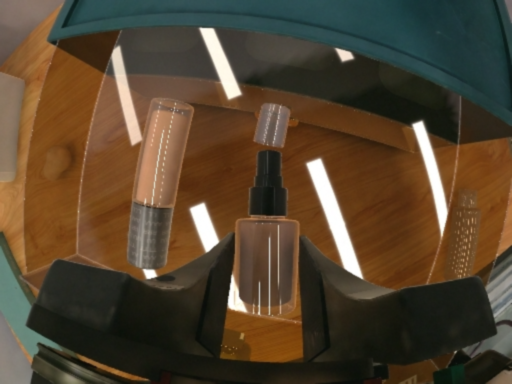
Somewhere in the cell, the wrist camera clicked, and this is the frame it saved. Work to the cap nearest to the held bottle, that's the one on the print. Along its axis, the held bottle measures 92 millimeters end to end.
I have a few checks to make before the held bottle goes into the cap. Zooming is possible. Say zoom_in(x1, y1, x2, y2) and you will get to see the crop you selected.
zoom_in(200, 100, 330, 230)
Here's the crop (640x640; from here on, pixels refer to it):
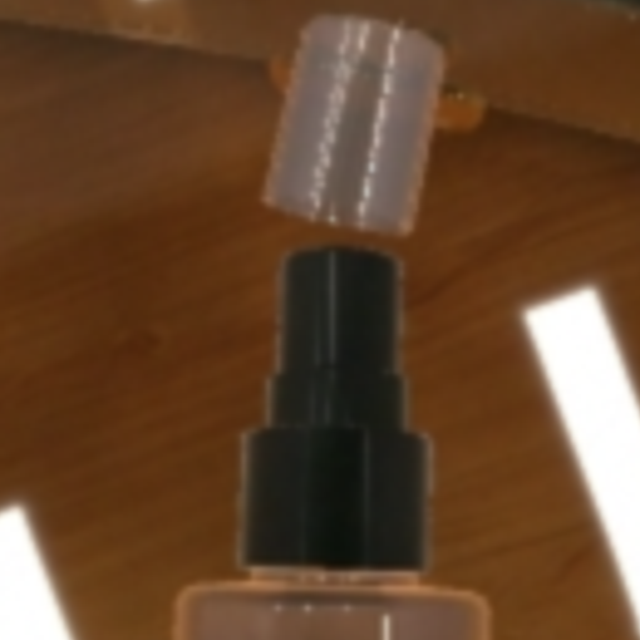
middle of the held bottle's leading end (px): (340, 260)
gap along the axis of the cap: 6.2 mm
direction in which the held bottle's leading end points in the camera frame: [0.03, -0.99, 0.11]
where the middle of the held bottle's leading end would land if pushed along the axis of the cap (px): (351, 210)
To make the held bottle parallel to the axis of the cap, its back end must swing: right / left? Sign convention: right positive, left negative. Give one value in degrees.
-10
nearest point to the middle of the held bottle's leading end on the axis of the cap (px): (327, 262)
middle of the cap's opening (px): (337, 215)
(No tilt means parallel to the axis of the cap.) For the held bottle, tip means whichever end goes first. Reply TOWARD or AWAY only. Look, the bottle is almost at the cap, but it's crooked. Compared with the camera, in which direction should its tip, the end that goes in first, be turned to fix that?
TOWARD
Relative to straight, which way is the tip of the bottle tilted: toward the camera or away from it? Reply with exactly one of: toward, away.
away
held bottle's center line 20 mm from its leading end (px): (337, 423)
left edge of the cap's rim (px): (269, 201)
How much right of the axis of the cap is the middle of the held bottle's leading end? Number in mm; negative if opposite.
1.6
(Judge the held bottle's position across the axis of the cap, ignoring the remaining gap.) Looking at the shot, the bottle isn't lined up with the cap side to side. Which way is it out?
Right
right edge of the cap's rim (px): (405, 230)
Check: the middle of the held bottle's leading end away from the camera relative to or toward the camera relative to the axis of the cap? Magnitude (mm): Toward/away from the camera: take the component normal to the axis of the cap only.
Unclear from this view: somewhere between 23.0 mm toward and 3.0 mm toward. A closer look or another angle would help.
